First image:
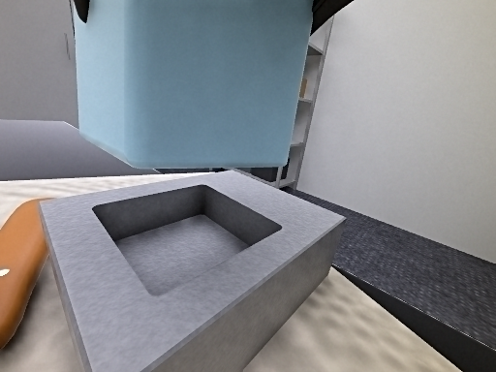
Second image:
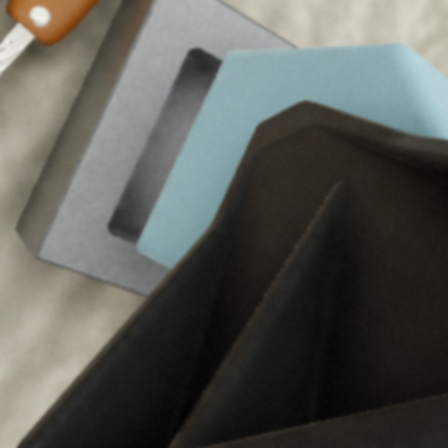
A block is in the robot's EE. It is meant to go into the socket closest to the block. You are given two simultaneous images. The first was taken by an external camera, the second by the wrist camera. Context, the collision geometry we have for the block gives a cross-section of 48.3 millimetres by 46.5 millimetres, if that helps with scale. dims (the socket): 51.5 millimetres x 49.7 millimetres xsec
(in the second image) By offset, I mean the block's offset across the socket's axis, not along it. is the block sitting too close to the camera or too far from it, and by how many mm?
too close to the camera, 3.2 mm

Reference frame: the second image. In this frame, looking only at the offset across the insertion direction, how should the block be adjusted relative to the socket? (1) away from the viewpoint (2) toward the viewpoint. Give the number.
1

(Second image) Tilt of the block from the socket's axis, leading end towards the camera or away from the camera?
towards

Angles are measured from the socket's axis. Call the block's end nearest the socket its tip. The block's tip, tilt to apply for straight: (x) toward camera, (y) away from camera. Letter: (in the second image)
y

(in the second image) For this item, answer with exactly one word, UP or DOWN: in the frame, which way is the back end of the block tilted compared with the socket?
UP

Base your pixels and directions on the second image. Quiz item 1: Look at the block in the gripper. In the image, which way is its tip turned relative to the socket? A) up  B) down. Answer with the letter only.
B

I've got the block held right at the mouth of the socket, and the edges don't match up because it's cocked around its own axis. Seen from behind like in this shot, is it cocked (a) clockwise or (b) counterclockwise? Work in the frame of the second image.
a
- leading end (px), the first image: (184, 153)
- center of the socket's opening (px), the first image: (189, 217)
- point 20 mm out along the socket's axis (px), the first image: (191, 164)
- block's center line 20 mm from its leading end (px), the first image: (189, 85)
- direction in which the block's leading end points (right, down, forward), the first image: [-0.14, 0.96, 0.23]
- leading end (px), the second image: (259, 189)
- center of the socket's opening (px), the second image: (231, 176)
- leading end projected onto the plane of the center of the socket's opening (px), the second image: (219, 174)
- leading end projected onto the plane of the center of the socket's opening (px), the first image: (183, 220)

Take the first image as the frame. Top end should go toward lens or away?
toward

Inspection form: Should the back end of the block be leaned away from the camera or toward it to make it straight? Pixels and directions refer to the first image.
The back end should be leaned 6.5° toward the camera.
